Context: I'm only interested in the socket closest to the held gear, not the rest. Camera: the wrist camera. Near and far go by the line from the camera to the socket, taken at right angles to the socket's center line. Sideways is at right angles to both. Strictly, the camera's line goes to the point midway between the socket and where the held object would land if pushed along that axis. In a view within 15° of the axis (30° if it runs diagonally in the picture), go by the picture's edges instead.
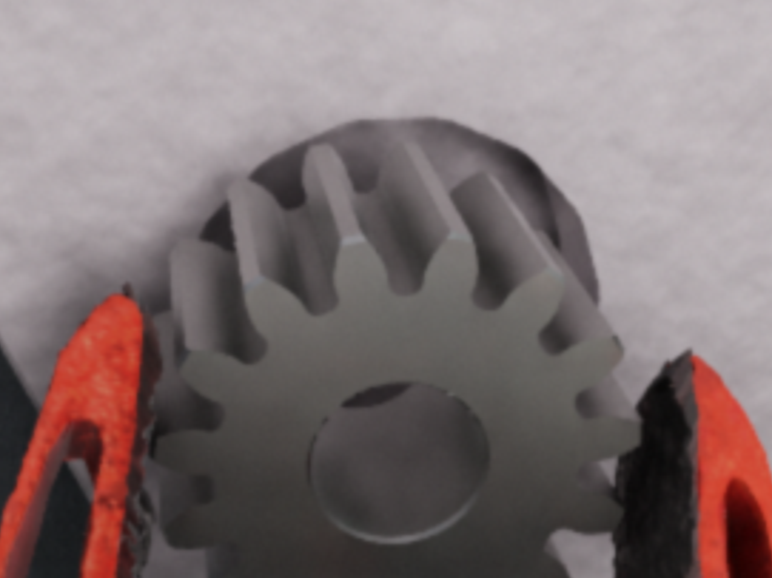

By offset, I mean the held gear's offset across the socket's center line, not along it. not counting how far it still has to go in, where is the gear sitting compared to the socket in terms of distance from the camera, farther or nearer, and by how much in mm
nearer, 3 mm
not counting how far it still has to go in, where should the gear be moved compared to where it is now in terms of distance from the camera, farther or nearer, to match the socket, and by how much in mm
farther, 3 mm
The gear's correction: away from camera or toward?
Away from the camera.
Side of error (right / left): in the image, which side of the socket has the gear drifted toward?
Left
